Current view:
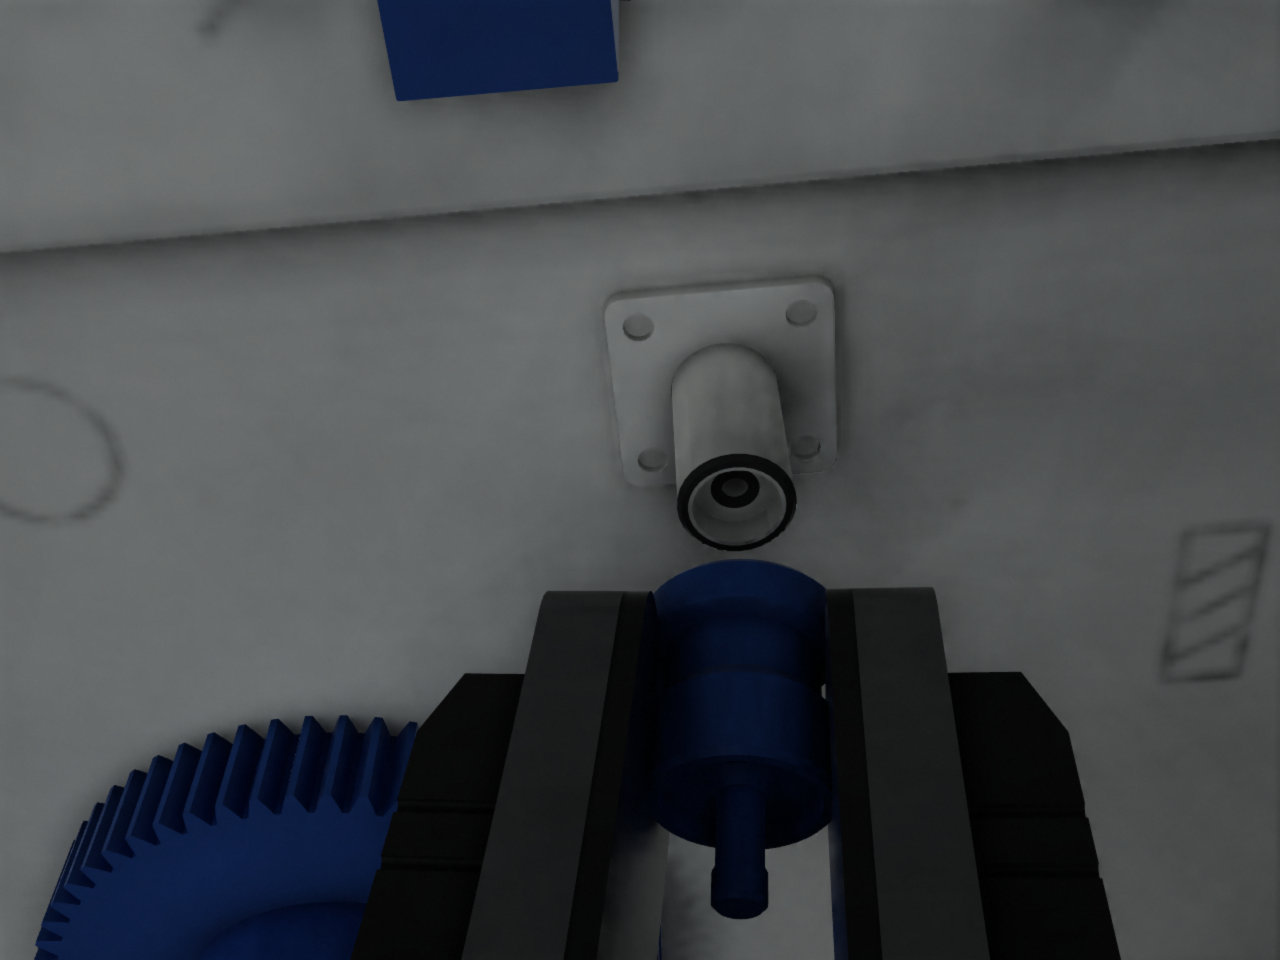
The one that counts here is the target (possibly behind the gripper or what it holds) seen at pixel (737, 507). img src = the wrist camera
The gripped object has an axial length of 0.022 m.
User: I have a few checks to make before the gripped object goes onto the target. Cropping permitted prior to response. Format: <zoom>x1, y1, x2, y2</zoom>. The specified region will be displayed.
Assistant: <zoom>380, 320, 1020, 960</zoom>
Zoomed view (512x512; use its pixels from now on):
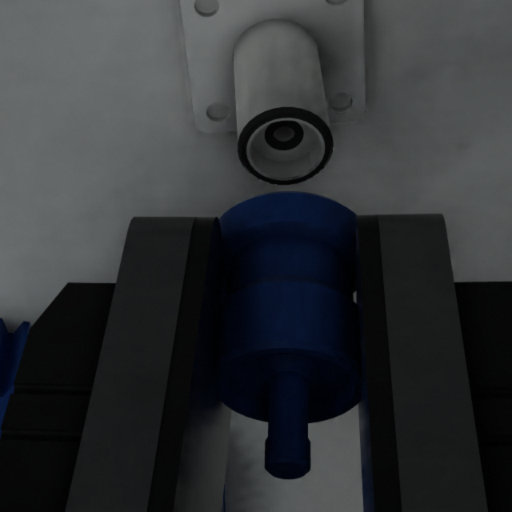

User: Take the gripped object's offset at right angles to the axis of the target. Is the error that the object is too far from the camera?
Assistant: Yes

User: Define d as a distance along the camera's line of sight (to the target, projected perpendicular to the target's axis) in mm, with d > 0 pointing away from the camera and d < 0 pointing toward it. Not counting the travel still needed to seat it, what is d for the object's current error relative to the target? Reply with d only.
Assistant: 5.7

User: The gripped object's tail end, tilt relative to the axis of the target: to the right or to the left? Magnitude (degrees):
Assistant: Left, 5°

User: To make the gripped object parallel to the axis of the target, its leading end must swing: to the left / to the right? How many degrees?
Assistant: Left, 5°

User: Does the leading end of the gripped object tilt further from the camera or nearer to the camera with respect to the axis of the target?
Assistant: Nearer

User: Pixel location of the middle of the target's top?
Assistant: (285, 149)

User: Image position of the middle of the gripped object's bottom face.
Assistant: (290, 237)

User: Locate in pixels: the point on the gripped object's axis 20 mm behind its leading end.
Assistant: (287, 450)

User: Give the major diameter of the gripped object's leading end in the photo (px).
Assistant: 158 px

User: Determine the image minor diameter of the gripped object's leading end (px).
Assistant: 95 px

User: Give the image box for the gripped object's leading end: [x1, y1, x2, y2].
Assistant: [211, 187, 369, 283]

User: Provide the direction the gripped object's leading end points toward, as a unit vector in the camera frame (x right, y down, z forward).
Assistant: [0.06, -0.74, 0.67]

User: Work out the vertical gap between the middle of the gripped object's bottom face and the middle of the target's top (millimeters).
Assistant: 5.1 mm

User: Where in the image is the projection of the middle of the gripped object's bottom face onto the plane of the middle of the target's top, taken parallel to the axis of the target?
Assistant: (286, 200)

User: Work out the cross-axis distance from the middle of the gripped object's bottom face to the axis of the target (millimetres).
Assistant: 5.7 mm
